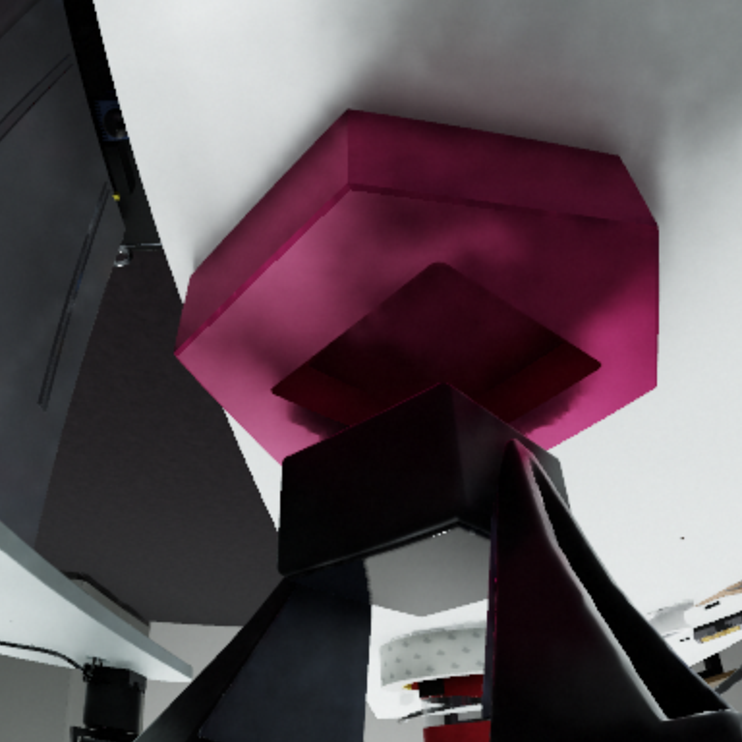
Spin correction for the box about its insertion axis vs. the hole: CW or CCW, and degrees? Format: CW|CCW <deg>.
CCW 8
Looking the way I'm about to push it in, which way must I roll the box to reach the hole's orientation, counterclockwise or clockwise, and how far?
Counterclockwise, 8°.
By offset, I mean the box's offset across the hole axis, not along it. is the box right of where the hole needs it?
no
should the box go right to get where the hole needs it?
yes
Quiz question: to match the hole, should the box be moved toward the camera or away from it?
Toward it
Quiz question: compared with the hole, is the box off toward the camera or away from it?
Away from it
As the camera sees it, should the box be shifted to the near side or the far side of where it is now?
the near side
